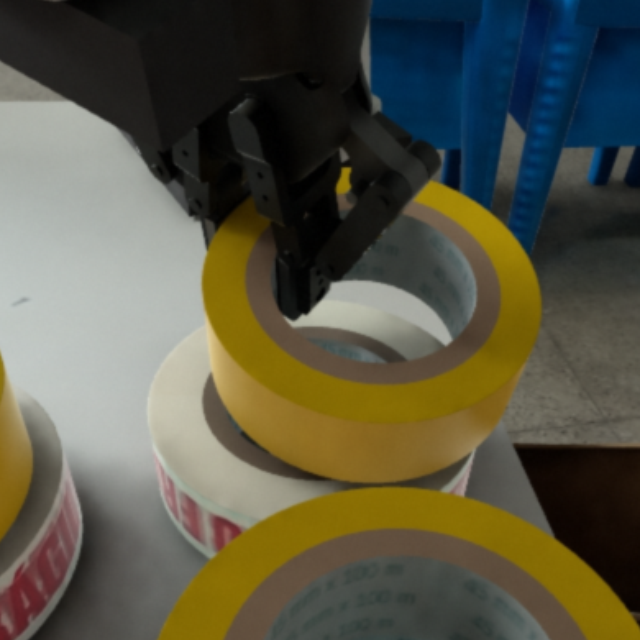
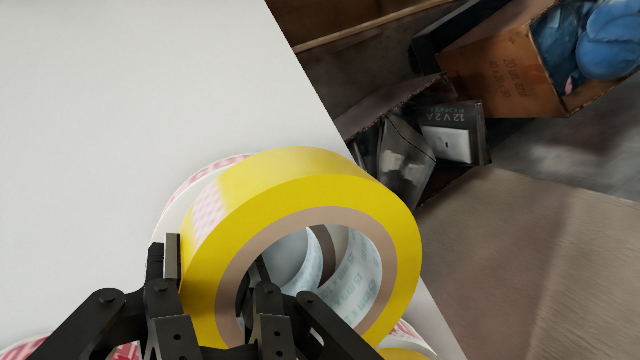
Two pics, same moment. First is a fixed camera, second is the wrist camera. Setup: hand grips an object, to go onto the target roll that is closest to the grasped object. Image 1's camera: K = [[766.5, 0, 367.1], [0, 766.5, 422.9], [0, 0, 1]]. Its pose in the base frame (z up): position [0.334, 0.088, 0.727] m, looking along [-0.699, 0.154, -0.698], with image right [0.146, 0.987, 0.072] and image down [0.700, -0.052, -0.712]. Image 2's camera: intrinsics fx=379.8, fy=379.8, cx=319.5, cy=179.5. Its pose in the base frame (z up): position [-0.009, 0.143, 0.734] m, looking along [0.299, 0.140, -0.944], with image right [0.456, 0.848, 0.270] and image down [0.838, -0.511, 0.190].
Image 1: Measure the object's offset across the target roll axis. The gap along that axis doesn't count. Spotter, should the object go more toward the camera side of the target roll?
Yes
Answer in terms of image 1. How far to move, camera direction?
13.3 mm toward the camera.
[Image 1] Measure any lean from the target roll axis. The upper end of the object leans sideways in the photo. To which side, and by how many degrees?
Right, 1.8°
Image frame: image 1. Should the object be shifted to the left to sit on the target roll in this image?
Yes
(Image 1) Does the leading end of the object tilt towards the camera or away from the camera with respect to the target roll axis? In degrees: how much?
12.7° away
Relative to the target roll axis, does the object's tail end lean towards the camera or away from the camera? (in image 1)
towards
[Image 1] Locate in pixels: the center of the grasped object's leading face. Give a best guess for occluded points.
(364, 349)
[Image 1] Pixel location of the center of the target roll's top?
(317, 395)
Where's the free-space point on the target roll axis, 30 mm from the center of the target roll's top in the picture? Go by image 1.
(319, 339)
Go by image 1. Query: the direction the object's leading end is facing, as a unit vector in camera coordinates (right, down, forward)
[-0.10, 0.54, 0.84]
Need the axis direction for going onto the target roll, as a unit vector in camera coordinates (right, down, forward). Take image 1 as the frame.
[-0.07, 0.71, 0.70]
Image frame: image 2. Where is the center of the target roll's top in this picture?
(264, 269)
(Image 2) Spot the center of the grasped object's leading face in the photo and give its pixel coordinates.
(289, 249)
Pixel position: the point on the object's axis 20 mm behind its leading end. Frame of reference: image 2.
(299, 268)
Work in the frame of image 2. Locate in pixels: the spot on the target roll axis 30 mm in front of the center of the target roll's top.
(271, 291)
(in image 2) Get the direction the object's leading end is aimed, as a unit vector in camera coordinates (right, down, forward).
[-0.36, -0.37, 0.85]
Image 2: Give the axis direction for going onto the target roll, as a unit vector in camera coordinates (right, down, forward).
[-0.27, -0.19, 0.94]
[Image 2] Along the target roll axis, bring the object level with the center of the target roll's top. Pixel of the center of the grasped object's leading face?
(284, 239)
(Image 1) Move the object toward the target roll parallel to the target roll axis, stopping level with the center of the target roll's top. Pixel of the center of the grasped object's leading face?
(361, 377)
